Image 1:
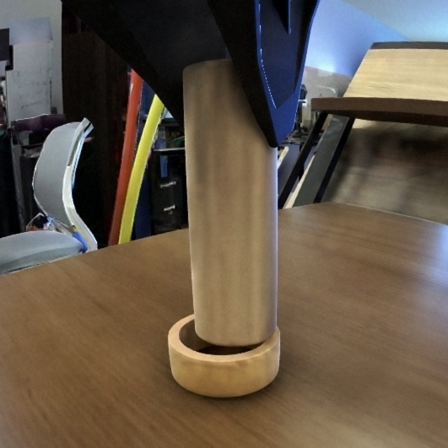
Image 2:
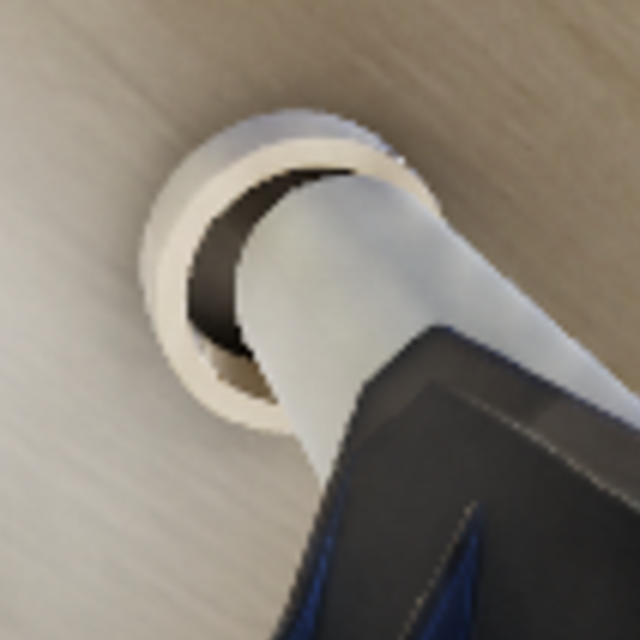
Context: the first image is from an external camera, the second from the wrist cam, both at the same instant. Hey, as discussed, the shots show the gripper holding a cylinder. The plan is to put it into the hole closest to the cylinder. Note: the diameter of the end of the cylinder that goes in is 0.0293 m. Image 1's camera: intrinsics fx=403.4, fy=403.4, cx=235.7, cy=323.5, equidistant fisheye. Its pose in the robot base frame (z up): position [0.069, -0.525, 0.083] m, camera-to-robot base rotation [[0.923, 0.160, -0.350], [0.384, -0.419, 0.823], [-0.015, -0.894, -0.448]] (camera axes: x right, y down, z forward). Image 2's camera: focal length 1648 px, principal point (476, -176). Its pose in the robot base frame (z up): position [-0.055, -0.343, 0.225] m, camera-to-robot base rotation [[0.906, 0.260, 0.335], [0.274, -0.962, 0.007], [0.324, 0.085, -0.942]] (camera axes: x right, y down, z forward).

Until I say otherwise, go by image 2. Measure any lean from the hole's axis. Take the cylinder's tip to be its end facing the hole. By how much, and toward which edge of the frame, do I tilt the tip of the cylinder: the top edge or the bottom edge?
2° toward the top edge
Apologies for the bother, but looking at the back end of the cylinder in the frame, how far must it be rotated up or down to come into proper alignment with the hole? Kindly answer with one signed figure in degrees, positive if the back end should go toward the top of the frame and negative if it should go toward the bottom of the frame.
-2°
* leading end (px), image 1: (235, 328)
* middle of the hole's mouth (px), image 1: (223, 331)
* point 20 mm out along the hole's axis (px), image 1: (222, 279)
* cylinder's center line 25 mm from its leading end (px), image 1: (233, 261)
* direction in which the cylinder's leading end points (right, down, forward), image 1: [0.03, 0.91, 0.41]
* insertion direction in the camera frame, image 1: [0.02, 0.89, 0.45]
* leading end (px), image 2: (342, 281)
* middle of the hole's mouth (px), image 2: (309, 285)
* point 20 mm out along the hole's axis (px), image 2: (346, 343)
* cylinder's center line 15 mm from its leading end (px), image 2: (370, 318)
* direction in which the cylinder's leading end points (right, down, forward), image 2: [-0.31, -0.04, 0.95]
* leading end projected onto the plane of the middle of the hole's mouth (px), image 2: (340, 278)
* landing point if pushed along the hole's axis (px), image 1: (235, 331)
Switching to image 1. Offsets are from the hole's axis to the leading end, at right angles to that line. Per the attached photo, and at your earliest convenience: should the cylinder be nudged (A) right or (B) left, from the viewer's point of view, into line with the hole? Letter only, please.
B
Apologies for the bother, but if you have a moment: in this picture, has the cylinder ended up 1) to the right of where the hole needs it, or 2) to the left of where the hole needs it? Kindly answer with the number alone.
1
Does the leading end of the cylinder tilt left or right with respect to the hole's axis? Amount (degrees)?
1° right
